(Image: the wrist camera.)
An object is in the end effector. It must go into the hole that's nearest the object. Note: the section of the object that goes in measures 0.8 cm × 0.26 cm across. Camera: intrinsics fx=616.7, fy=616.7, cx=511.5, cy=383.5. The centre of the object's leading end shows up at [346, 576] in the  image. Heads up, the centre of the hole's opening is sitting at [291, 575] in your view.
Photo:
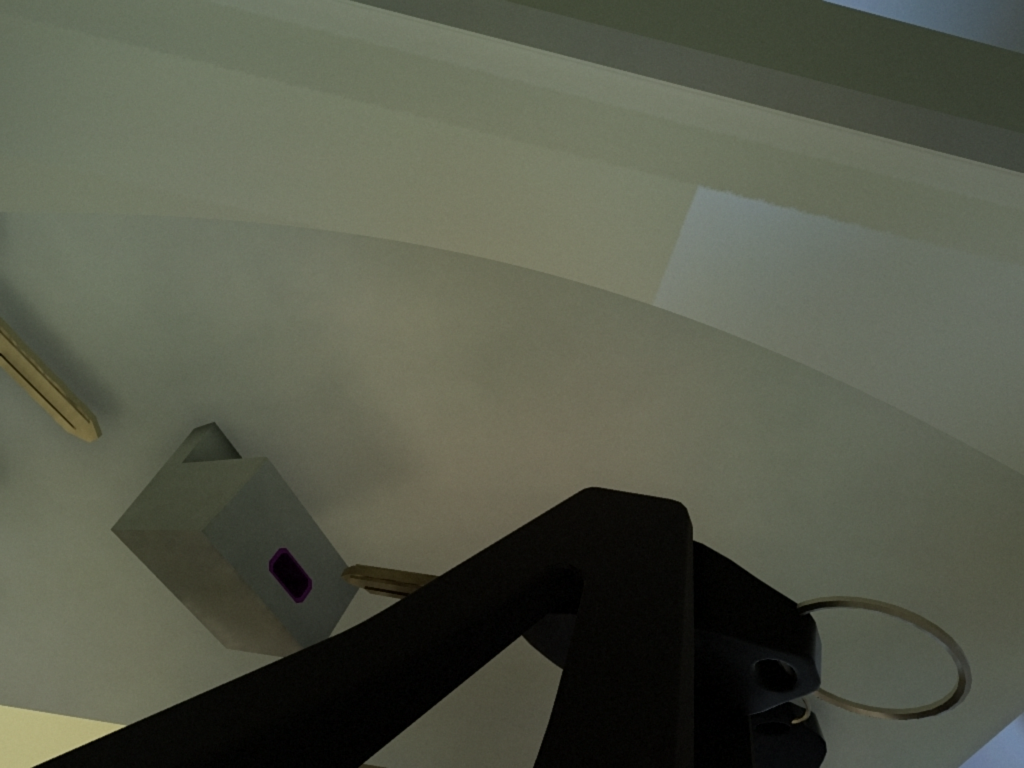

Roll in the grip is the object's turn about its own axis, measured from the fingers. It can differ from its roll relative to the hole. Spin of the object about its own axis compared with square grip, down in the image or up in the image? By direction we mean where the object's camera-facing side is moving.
Down
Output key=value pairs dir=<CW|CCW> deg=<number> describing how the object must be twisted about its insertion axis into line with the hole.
dir=CW deg=13
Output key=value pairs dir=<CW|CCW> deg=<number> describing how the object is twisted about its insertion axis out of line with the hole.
dir=CCW deg=13
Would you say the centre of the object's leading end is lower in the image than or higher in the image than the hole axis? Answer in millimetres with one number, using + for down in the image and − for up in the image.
-0.4
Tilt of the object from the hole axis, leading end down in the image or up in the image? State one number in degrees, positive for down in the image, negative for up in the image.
-4
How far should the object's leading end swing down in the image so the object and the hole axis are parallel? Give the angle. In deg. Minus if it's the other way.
4
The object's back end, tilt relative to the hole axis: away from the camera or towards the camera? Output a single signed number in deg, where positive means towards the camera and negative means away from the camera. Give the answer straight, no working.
1
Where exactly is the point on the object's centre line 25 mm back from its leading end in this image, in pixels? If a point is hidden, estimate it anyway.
[457, 594]
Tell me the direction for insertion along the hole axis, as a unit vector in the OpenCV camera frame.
[-0.87, 0.11, 0.48]
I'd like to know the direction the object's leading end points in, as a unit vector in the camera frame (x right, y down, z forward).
[-0.85, 0.05, 0.52]
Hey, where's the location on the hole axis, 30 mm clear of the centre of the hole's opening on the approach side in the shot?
[413, 582]
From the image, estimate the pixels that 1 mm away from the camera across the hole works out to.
4.1
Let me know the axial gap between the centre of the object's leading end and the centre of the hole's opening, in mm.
14.4 mm
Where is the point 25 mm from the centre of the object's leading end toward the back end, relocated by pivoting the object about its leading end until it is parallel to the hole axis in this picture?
[460, 582]
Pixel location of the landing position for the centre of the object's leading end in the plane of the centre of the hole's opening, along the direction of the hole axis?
[292, 573]
